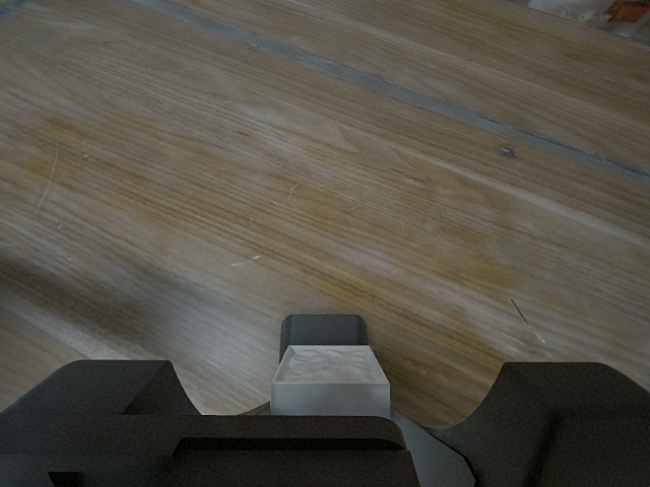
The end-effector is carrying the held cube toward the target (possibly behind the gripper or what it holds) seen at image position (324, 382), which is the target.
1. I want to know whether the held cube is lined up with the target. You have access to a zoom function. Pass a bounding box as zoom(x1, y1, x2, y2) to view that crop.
zoom(150, 167, 470, 487)
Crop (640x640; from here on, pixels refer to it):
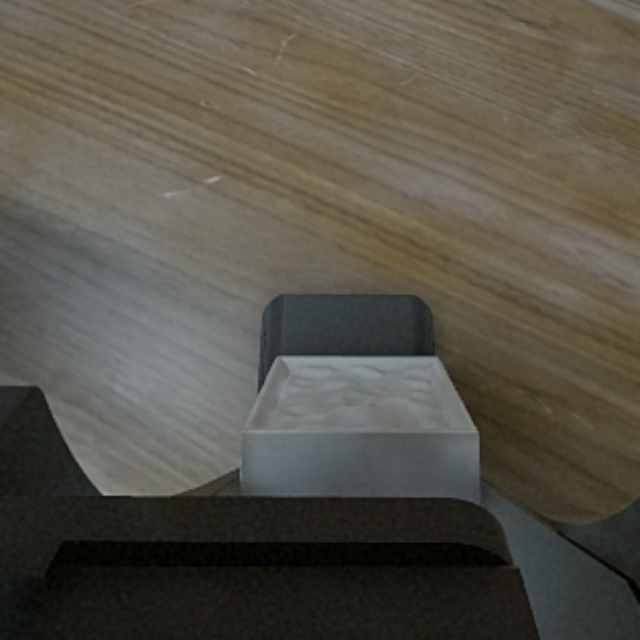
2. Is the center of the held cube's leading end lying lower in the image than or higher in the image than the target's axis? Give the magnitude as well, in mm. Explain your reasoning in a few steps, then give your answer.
Leading end at (357, 441), target at (348, 430)
Gap along the axis ≈ 9.7 mm
Pushed straight on, it lands at (355, 436)
Its miss has a component of 5.6 px toward the bottom of the picture
Scale that way ≈ 3.32 px/mm
Offset = 5.6 / 3.32 = 1.7 mm
Answer: 1.7 mm lower
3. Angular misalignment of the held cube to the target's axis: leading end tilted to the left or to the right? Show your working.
Leading end at (357, 441)
20 mm back along its center line: (358, 475)
If it were straight, that would be at (361, 452)
The difference has a component of 3.7 px to the left
At about 3.5 px/mm, that's 3.7 / 3.5 = 1.1 mm
Its rear end leans asin(1.1 / 20) = 3° that way, so its leading end points to the right
Answer: right
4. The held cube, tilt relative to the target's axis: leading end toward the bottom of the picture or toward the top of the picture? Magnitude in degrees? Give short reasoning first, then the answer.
Leading end at (357, 441)
20 mm back along its center line: (358, 475)
If it were straight, that would be at (361, 452)
The difference has a component of 23.5 px toward the bottom of the picture
At about 4.06 px/mm, that's 23.5 / 4.06 = 5.8 mm
Its rear end leans asin(5.8 / 20) = 17° that way, so its leading end points toward the top of the picture
Answer: 17° up
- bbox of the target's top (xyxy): [263, 292, 431, 599]
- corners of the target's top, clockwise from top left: (279, 292), (417, 293), (431, 595), (263, 599)
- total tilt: 17°
